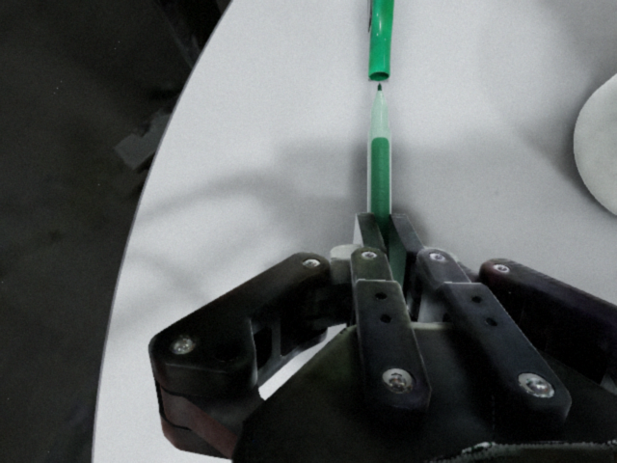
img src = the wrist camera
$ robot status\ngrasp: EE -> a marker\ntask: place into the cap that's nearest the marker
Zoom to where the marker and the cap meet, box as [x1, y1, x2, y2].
[330, 50, 430, 150]
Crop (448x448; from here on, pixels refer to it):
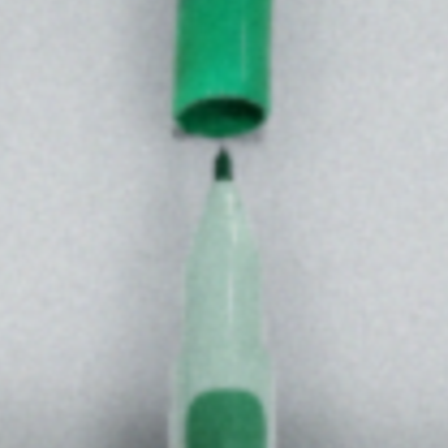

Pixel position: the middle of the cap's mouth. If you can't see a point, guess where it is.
(221, 117)

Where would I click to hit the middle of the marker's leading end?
(222, 144)

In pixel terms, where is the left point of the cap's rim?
(177, 119)

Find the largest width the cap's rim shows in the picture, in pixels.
85

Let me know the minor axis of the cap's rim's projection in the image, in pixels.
38

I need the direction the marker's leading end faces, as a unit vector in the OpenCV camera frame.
[0.04, -0.98, 0.21]

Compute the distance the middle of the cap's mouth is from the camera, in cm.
20.6 cm

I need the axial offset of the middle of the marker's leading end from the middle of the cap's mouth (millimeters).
3.8

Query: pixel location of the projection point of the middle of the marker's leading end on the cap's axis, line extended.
(220, 152)

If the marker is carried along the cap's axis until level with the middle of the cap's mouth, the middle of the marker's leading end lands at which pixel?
(223, 108)

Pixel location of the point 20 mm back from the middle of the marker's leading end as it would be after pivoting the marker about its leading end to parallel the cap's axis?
(220, 331)

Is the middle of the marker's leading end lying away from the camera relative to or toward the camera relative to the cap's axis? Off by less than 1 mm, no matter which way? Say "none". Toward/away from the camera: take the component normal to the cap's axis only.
Toward

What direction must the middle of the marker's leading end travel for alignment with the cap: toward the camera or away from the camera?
Away

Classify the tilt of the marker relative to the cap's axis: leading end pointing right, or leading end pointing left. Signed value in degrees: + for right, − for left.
-1

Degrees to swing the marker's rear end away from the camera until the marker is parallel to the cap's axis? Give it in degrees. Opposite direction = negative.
8

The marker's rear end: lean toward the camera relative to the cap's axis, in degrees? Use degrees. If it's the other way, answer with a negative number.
8
